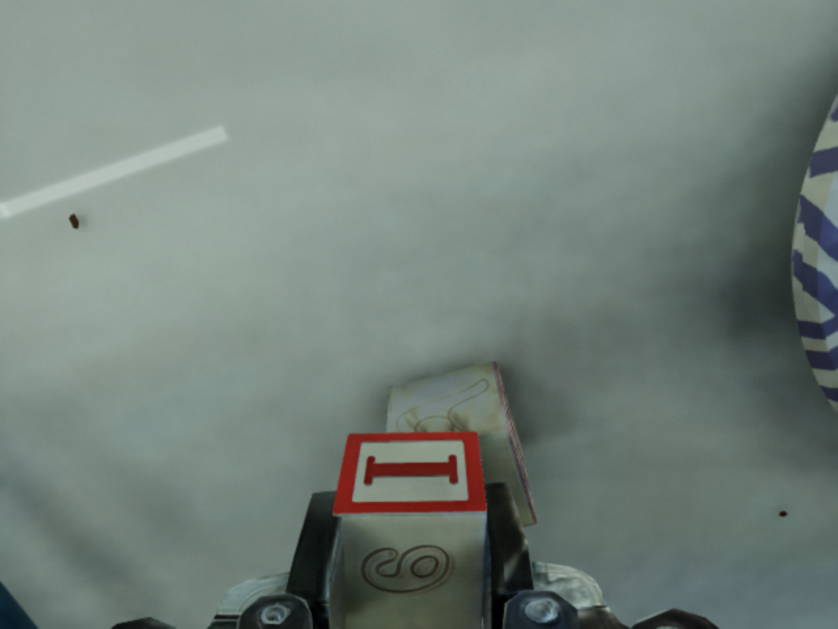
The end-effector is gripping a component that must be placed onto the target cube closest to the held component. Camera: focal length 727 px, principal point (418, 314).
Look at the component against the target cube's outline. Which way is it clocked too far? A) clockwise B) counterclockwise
A
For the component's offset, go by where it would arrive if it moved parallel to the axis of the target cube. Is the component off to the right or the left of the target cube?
It's off to the left.
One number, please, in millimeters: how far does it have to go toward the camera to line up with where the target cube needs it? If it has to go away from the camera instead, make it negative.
-4.3 mm
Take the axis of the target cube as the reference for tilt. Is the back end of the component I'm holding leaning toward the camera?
Yes.
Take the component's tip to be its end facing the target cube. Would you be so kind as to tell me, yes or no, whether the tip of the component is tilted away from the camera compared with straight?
Yes
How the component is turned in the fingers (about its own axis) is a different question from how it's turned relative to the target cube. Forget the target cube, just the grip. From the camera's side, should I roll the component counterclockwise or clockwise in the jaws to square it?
counterclockwise
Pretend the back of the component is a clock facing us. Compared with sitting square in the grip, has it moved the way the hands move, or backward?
It has moved the way the hands move, 2°.
